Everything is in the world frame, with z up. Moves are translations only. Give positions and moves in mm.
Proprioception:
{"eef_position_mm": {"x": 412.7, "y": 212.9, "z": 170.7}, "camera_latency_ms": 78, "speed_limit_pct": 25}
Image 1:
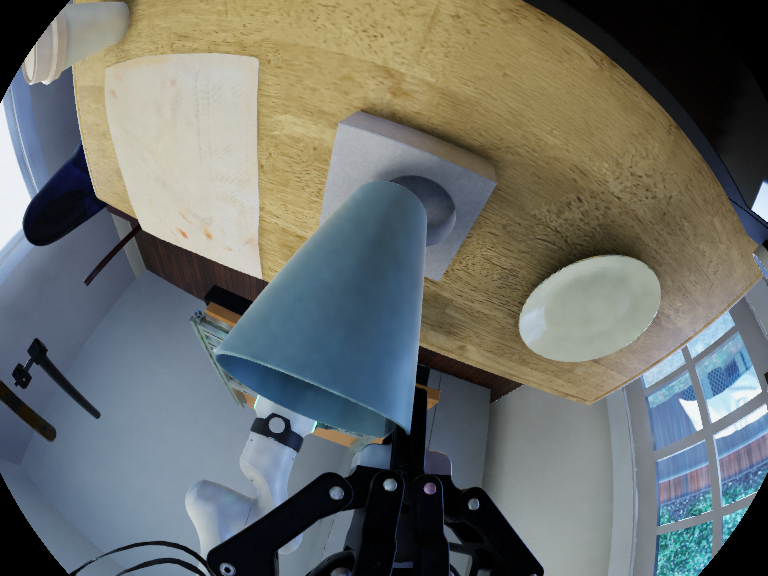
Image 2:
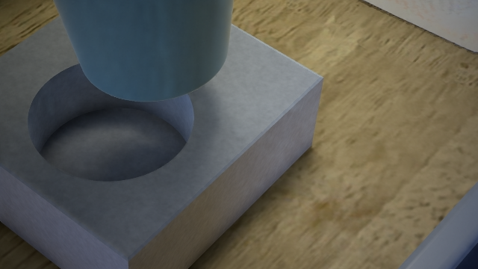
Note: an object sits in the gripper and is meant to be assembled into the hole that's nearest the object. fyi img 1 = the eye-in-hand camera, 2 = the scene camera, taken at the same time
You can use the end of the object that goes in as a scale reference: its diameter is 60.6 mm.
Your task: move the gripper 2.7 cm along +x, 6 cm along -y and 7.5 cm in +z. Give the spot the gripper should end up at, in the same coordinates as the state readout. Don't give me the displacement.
{"x": 439.7, "y": 152.9, "z": 245.7}
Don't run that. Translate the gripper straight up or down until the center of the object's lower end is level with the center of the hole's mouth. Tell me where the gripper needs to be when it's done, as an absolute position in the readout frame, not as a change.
{"x": 412.7, "y": 212.9, "z": 147.2}
